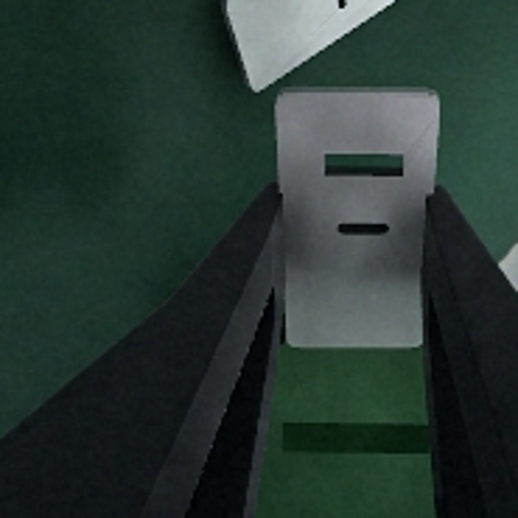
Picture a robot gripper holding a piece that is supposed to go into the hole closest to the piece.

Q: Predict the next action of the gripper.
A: Swing the piece's back end 7° farther from the camera, pivoting on its leading end. Shift the piece 2.6 mm closer to the camera. Then slide it straight in.
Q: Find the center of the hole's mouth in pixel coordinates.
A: (354, 437)
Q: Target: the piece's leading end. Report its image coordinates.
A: (355, 341)
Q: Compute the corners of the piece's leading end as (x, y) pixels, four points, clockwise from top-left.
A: (288, 336), (421, 336), (422, 347), (287, 347)
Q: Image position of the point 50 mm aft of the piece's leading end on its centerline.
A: (358, 96)
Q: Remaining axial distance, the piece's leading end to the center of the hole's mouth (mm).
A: 18.2 mm
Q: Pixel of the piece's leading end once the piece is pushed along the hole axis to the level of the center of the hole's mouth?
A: (356, 423)
